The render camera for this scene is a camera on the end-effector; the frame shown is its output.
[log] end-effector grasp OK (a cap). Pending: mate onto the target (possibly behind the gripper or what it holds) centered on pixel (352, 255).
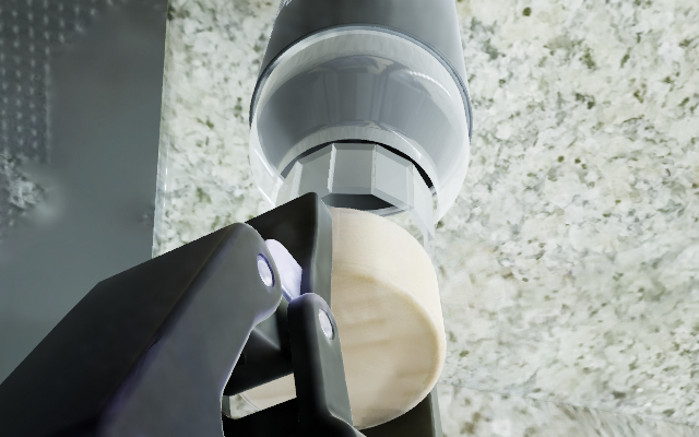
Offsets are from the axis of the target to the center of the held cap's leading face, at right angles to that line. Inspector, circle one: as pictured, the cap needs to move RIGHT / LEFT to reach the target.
Right
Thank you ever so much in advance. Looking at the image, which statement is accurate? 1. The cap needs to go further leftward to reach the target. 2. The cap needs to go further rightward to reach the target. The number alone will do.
2
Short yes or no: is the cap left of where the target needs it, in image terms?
Yes
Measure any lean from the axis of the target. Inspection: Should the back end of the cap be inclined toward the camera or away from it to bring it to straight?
The back end should be inclined 2° away from the camera.
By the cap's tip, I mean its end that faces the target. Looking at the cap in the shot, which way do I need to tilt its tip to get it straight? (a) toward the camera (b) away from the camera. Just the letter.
a
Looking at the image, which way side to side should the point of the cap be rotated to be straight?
Right
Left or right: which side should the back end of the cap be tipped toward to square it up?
Left
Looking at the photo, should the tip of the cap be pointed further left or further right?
It should be pointed further right.
